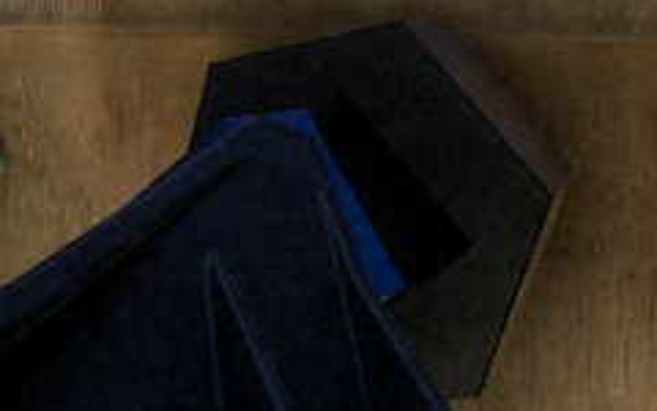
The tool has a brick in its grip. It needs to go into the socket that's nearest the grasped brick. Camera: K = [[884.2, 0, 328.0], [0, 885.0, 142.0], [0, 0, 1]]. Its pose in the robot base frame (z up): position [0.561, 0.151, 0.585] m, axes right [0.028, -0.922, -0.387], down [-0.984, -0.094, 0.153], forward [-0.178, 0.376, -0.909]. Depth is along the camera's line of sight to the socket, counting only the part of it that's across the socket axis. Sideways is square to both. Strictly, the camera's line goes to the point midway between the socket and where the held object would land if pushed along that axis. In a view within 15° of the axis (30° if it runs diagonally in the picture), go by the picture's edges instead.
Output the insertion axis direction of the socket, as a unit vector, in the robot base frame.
[0.00, 0.00, -1.00]
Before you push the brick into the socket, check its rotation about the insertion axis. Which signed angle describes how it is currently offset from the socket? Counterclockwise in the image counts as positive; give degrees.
-7°
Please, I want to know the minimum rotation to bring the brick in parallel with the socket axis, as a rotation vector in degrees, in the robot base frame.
[11, -2, 0]
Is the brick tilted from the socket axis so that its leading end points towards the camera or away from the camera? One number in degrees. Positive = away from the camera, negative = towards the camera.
-8
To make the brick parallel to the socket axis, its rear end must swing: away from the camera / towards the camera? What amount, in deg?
8° towards
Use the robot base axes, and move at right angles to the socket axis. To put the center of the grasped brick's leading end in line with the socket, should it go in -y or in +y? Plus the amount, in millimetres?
0.6 mm -y
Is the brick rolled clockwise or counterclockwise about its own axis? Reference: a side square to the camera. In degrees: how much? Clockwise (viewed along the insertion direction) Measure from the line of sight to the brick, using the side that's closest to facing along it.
13° counterclockwise
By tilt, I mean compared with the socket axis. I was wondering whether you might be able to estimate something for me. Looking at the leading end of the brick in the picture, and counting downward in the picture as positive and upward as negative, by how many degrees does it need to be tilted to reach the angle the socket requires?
-8°
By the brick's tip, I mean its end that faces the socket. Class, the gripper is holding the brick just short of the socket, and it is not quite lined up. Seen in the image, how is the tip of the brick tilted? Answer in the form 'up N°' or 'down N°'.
down 8°
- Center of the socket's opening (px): [338, 225]
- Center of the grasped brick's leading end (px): [286, 242]
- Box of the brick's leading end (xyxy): [185, 107, 406, 367]
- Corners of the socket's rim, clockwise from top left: [217, 208], [343, 88], [473, 245], [332, 355]
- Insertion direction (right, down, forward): [0.39, -0.15, 0.91]
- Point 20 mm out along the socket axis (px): [292, 254]
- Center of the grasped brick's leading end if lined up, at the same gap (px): [289, 256]
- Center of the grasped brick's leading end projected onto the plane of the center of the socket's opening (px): [335, 213]
